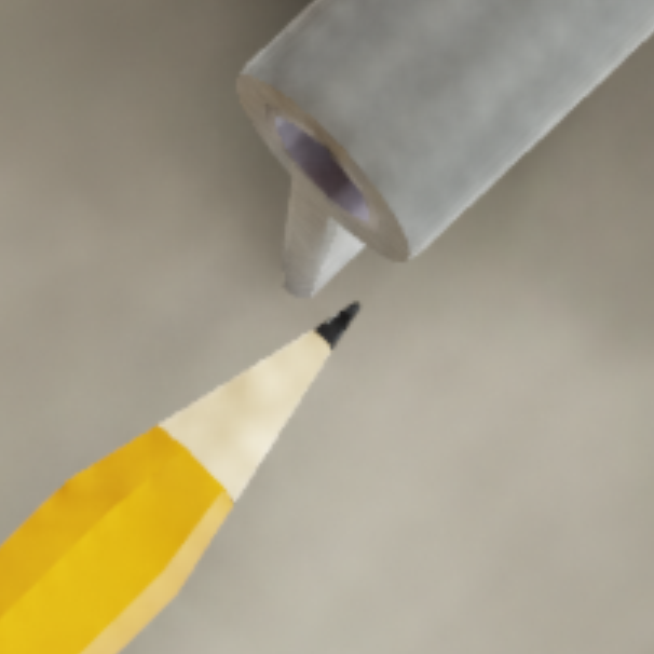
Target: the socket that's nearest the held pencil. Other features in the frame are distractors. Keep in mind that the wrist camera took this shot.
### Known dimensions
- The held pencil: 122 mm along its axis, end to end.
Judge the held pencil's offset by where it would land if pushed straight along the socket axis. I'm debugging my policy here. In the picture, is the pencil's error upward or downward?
Downward

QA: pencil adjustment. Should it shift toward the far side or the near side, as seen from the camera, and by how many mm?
Far side, 7 mm

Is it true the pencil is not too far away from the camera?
Yes

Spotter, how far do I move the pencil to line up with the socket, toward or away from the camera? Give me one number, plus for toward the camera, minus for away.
-7 mm
